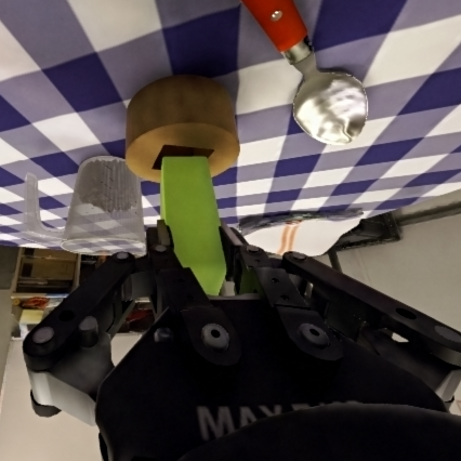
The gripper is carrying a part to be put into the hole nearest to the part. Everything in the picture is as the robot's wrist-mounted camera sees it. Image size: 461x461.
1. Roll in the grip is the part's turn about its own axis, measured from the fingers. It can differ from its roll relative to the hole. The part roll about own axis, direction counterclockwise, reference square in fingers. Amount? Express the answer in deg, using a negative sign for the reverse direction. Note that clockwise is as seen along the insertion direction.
1

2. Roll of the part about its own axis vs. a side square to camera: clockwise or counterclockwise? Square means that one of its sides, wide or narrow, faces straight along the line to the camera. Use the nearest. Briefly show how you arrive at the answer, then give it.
Across its leading end, its midline runs from (161, 168) to (202, 168)
Square to the camera, that would run from (162, 171) to (202, 165)
So it's rolled about 12° clockwise
Final answer: Clockwise

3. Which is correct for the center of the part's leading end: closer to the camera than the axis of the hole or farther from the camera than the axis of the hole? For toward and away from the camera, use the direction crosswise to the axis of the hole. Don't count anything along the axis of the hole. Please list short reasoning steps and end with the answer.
Leading end at (182, 168), hole at (181, 160)
Gap along the axis ≈ 3.3 mm
Pushed straight in, it lands at (181, 164)
Its miss has a component of 4.8 px farther from the camera
Scale that way ≈ 0.67 px/mm
Offset = 4.8 / 0.67 = 7.2 mm
Final answer: Farther

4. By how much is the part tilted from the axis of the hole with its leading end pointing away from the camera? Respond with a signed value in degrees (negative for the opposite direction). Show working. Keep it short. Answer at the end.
If it were straight, the part would be seen about 61° from end-on
It's seen about 50° from end-on
Its tail end leans 61 - 50 = 11° closer to the camera, so its leading end points farther from the camera
Final answer: 11

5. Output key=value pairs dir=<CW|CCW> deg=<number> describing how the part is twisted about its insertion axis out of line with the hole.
dir=CCW deg=11

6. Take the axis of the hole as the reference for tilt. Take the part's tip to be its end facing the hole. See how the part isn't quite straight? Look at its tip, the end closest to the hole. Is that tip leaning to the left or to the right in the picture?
Left
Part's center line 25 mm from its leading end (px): (185, 195)
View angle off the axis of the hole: 59°
